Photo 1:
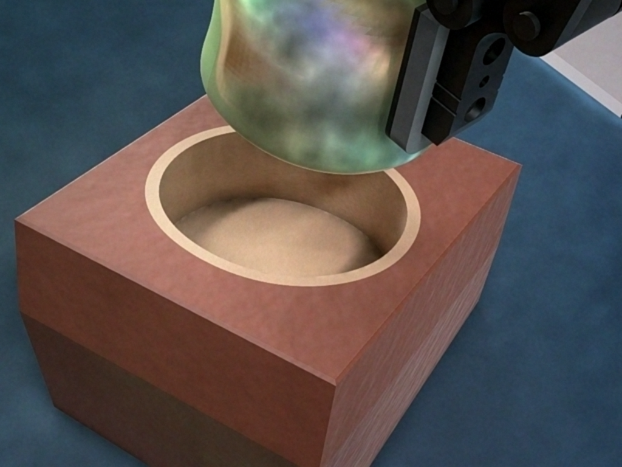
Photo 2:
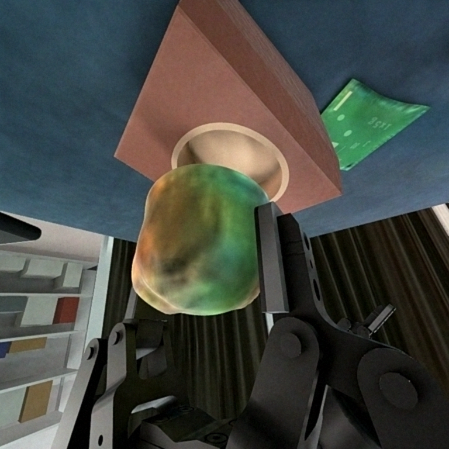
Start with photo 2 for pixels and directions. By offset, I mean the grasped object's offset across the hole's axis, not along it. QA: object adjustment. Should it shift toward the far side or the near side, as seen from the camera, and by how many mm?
Far side, 6.1 mm

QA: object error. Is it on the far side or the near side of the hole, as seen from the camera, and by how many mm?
Near side, 6.1 mm

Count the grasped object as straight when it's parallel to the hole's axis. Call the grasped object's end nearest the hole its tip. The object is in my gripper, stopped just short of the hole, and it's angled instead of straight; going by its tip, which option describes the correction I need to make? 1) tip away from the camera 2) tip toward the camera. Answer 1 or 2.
2

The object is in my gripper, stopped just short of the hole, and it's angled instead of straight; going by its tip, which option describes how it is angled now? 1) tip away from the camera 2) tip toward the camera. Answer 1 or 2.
1

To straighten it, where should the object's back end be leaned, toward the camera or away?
It should be leaned away from the camera.

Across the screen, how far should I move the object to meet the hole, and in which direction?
4.9 mm to the right

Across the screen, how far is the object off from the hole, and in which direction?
4.9 mm to the left

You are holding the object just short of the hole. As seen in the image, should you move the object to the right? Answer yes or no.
Yes

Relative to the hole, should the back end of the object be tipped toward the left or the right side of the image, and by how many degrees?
Toward the left side, 8 degrees

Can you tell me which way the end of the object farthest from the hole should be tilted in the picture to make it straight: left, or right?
Left
